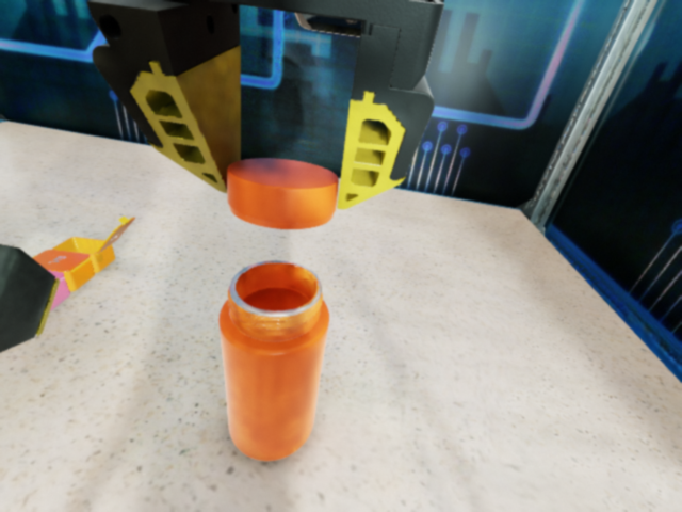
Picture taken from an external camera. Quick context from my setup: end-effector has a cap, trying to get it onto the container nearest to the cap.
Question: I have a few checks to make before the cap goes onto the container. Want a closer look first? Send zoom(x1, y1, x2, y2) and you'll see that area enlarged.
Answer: zoom(160, 100, 400, 340)
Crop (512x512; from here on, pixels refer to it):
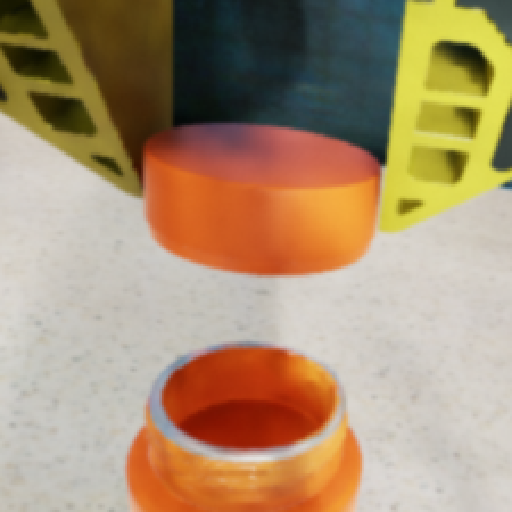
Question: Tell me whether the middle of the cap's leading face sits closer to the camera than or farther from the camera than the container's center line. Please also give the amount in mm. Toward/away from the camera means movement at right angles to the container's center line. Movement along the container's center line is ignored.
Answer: 27.8 mm farther
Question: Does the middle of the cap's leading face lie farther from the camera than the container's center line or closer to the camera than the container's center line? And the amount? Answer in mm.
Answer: 27.8 mm farther
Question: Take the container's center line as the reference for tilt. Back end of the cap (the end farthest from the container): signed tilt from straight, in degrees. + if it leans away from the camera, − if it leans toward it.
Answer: 2°
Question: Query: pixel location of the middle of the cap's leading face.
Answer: (263, 230)
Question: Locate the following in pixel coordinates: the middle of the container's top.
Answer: (250, 392)
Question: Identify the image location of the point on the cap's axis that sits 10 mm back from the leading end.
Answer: (265, 188)
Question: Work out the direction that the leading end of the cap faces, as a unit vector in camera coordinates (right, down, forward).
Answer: [-0.14, 0.87, 0.48]
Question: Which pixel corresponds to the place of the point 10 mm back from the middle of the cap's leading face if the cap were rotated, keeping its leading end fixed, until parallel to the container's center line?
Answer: (264, 188)
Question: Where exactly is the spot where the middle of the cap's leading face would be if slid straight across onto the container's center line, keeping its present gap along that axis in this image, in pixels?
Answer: (254, 286)
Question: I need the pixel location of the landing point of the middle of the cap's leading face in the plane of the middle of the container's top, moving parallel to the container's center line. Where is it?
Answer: (259, 325)
